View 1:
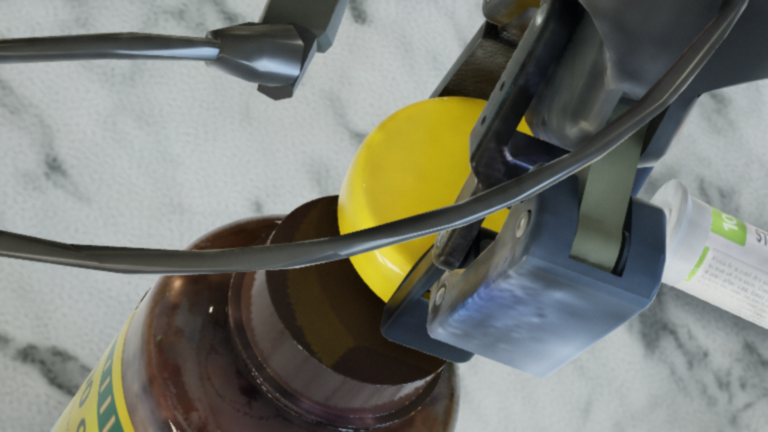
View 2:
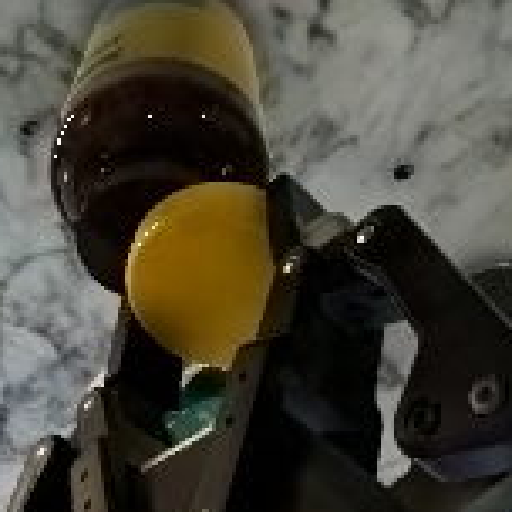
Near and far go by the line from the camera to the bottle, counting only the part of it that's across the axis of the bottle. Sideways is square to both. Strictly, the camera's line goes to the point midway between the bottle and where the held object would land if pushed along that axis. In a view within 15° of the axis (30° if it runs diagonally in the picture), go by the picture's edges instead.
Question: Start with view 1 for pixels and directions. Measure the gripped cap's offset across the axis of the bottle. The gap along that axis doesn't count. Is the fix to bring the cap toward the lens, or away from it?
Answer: Toward the lens, 20.6 mm.
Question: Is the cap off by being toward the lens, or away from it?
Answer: Away from the lens, 20.6 mm.
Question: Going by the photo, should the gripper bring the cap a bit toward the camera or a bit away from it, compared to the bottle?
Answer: A bit toward the camera, 20.6 mm.
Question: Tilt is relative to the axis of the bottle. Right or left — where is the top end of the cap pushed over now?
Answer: It is pushed over to the left.
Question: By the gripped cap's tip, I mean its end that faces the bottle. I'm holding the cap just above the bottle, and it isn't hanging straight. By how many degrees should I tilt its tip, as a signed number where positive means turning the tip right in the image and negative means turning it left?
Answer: -7.4°
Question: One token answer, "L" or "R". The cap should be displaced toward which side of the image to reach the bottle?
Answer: L
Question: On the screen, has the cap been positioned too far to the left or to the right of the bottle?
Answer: It has been positioned too far to the right.
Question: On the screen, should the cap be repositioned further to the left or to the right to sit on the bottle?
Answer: It should be repositioned further to the left.
